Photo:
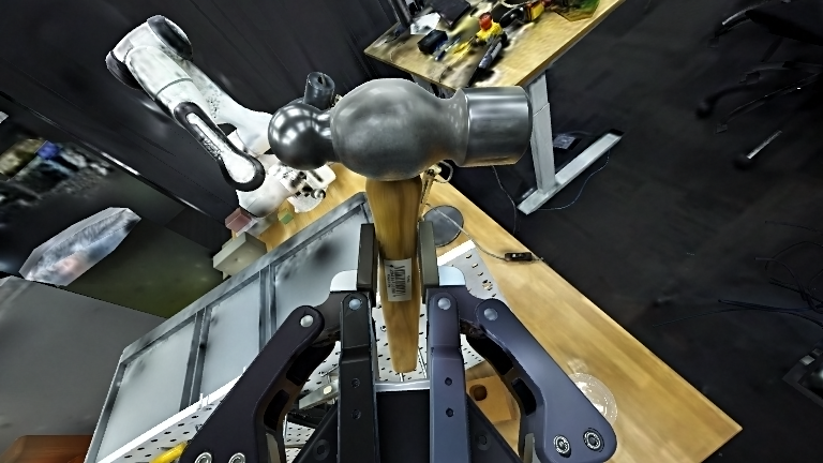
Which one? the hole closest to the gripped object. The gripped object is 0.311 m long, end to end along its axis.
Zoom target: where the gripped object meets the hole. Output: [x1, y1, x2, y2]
[300, 250, 510, 460]
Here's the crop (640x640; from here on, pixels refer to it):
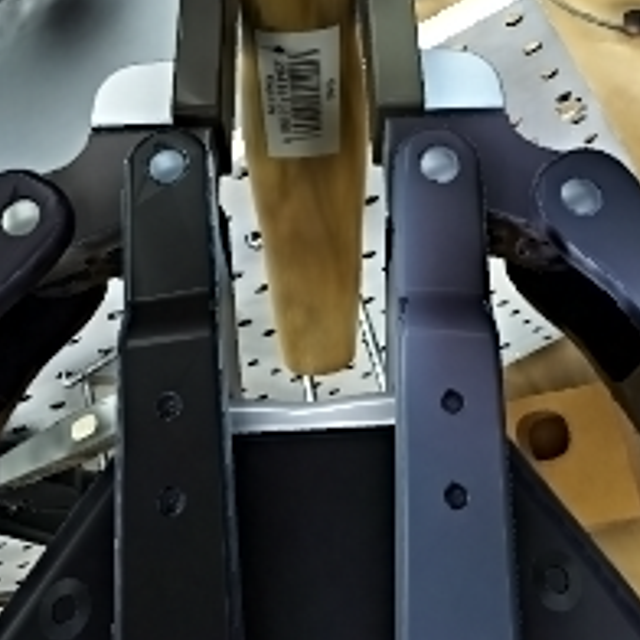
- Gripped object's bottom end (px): (318, 345)
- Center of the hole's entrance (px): (542, 435)
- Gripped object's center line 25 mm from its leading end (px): (317, 325)
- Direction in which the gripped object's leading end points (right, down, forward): [0.00, 0.63, 0.78]
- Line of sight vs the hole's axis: 15°

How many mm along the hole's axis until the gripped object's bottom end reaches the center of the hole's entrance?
Can't tell exactly from this far: probably 302 to 369 mm. A closer look would help.
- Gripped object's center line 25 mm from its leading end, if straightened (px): (286, 332)
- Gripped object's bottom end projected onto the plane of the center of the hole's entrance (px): (543, 435)

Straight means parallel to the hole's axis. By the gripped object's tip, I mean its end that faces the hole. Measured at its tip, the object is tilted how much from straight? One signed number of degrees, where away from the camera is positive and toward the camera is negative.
+23°

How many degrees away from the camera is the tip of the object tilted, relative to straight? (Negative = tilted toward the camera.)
23°
